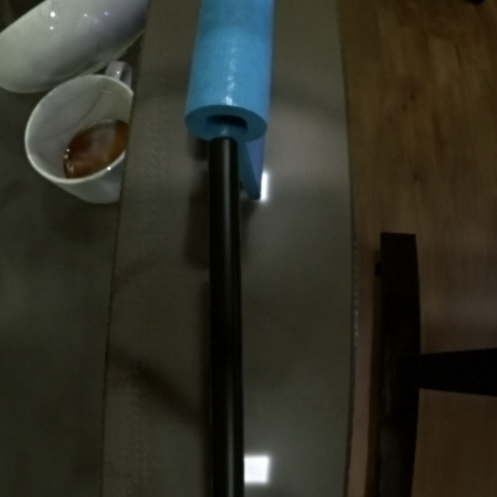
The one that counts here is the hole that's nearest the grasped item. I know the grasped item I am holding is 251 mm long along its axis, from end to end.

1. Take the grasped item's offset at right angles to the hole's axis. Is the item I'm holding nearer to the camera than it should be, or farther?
It's nearer than it should be.
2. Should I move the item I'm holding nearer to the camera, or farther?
I should move it farther.
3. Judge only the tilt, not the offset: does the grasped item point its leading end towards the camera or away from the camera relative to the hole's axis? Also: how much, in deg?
1° away
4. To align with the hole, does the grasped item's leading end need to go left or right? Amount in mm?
0 mm
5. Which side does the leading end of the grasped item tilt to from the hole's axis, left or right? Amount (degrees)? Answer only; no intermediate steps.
6° left
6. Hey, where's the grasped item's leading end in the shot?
x=223, y=141
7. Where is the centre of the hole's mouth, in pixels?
x=225, y=125
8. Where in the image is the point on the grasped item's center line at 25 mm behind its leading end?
x=224, y=233
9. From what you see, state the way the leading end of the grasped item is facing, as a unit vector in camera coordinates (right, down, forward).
[-0.01, -0.98, 0.18]
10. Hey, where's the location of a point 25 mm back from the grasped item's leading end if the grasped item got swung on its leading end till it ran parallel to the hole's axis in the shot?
x=214, y=233
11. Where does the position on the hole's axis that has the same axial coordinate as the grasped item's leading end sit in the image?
x=223, y=148
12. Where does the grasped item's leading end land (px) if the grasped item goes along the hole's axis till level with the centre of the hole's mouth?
x=225, y=117
